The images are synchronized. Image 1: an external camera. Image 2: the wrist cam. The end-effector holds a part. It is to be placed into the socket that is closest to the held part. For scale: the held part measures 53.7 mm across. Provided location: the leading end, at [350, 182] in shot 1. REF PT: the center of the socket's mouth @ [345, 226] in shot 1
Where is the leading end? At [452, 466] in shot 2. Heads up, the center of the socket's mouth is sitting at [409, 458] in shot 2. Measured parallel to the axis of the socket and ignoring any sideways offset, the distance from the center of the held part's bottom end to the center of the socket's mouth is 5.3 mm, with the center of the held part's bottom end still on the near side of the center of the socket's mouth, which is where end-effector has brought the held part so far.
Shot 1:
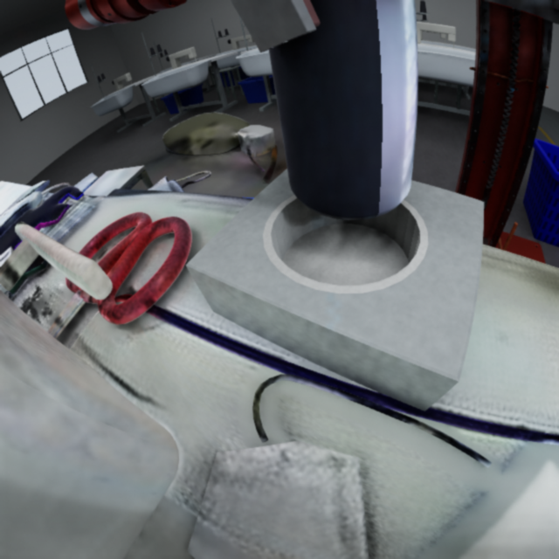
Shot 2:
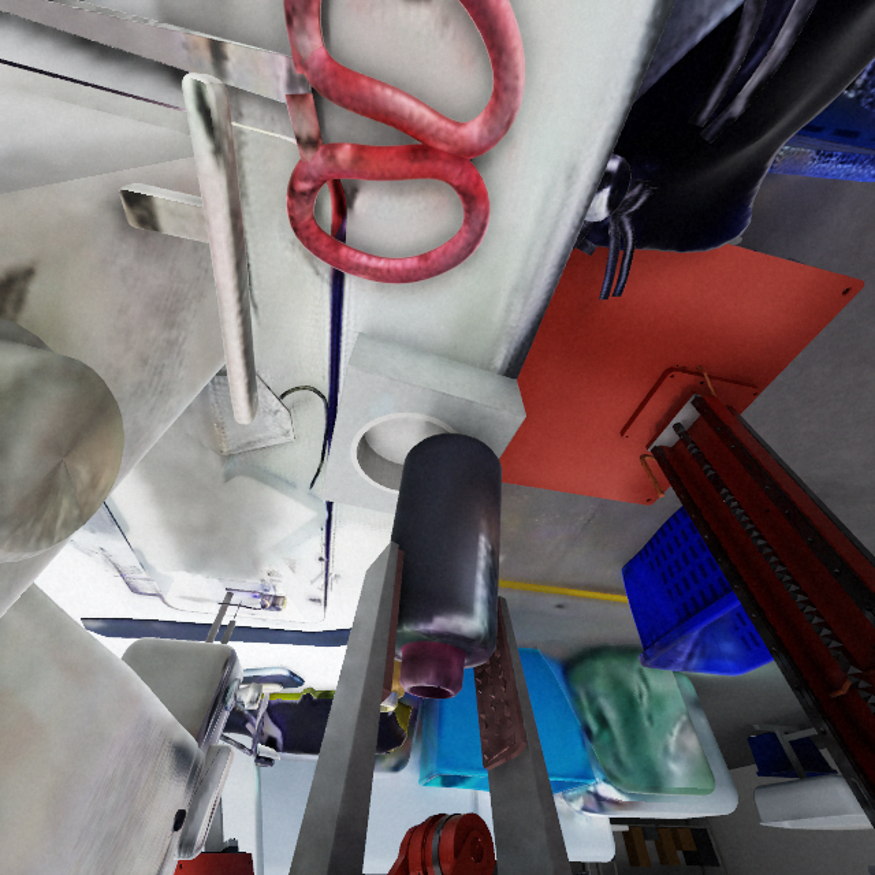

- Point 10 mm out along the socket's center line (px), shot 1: [345, 205]
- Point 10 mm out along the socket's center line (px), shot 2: [407, 471]
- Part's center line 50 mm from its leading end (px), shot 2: [445, 545]
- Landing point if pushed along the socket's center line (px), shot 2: [452, 459]
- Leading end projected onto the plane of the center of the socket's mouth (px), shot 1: [350, 192]
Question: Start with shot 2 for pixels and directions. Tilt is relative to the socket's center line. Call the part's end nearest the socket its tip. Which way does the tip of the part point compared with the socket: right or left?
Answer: Right
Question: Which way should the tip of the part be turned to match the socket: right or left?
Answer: Left
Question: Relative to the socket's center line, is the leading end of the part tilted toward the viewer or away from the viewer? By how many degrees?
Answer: Toward, 1°
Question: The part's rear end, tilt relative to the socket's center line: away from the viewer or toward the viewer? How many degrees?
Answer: Away, 1°
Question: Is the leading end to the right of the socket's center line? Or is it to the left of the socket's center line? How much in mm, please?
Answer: Right, 24.7 mm
